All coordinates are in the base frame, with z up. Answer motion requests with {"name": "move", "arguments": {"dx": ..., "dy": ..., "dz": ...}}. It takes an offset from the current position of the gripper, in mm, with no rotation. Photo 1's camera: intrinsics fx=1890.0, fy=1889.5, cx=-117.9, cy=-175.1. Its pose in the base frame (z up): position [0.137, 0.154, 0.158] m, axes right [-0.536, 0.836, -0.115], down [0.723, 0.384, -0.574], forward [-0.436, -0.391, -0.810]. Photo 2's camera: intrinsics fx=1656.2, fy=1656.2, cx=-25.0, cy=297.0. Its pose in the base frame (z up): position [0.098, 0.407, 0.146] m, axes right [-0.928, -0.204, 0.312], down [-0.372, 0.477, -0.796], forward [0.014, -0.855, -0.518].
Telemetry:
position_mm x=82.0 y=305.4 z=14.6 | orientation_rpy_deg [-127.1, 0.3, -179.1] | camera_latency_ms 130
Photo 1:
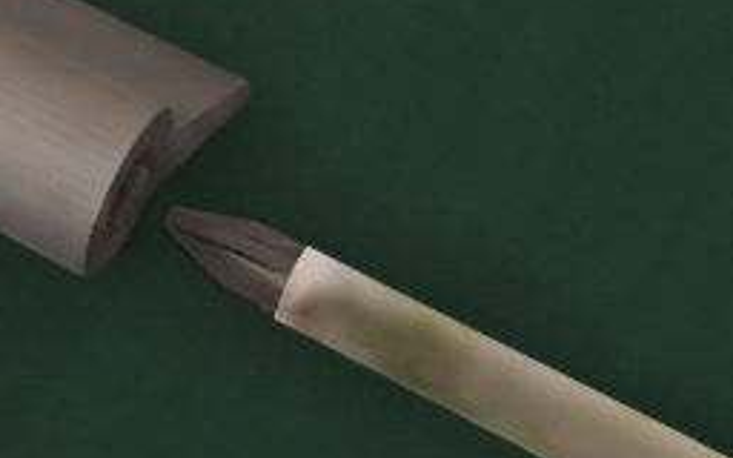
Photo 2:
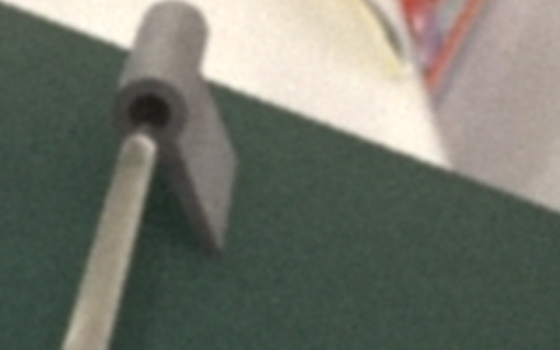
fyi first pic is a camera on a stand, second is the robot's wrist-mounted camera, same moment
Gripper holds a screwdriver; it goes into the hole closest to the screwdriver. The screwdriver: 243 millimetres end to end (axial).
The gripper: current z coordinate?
14.6
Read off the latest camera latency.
130 ms
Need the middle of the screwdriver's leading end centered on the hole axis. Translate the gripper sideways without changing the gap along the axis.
{"name": "move", "arguments": {"dx": 0.1, "dy": 0.0, "dz": 1.6}}
